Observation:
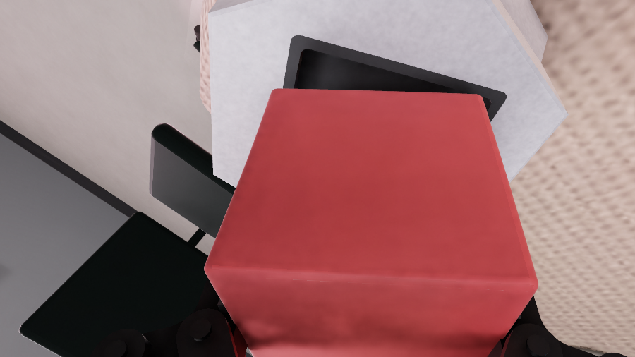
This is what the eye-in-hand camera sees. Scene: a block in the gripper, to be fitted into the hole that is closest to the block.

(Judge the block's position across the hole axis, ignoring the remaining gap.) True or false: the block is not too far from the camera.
True
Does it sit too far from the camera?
No.
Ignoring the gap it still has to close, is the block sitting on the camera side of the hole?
Yes
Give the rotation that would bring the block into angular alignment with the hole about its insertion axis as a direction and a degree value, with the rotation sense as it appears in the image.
clockwise 15 deg
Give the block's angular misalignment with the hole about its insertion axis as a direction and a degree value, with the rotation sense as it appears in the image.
anticlockwise 15 deg
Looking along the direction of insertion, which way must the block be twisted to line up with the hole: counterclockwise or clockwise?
clockwise
